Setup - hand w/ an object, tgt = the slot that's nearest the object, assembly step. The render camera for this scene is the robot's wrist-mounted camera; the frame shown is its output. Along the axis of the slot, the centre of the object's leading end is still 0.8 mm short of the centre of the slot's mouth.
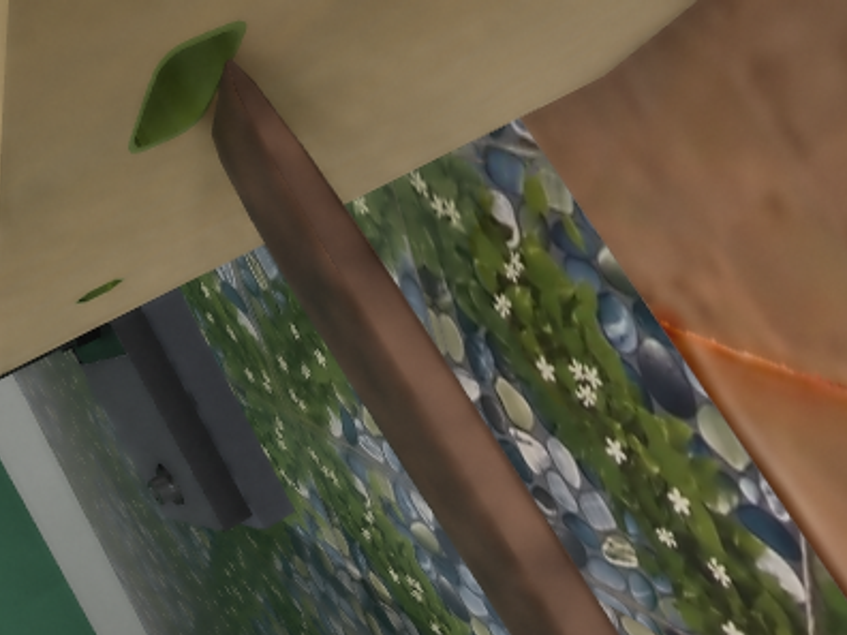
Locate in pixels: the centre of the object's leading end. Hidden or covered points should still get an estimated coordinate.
(220, 100)

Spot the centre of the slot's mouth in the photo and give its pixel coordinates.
(182, 93)

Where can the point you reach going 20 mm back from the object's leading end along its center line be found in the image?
(414, 405)

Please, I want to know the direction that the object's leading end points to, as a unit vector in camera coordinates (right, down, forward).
[-0.53, -0.83, -0.16]

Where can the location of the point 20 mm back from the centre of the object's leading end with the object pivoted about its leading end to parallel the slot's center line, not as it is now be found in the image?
(397, 415)

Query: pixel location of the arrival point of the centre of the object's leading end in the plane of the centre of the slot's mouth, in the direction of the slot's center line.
(212, 86)

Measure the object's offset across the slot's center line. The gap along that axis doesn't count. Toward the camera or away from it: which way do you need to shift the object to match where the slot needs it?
Toward

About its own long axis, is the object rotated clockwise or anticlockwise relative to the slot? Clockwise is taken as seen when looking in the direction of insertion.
anticlockwise

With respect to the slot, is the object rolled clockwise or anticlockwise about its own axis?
anticlockwise

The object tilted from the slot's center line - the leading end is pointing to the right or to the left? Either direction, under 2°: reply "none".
left

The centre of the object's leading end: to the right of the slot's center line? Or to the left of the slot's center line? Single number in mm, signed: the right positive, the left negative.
1.6

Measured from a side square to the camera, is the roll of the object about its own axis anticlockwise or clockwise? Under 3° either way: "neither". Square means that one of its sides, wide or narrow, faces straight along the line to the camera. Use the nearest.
clockwise
